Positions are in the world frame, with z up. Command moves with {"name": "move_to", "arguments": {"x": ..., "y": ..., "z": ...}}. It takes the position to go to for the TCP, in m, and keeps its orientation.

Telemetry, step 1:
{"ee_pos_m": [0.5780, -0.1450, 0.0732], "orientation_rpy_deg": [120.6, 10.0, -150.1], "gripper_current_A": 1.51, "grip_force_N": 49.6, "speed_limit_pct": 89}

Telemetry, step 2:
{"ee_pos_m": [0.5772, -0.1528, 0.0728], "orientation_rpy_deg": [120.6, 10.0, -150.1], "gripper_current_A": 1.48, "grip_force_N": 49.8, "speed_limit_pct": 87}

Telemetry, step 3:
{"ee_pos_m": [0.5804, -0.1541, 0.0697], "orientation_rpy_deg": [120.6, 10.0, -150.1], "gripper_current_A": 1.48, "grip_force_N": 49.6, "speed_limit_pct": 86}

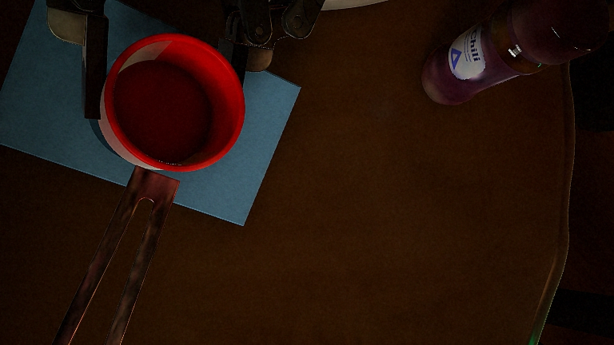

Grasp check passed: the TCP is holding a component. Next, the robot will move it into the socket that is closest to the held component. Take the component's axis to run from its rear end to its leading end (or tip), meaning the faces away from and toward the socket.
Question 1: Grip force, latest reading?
49.6 N
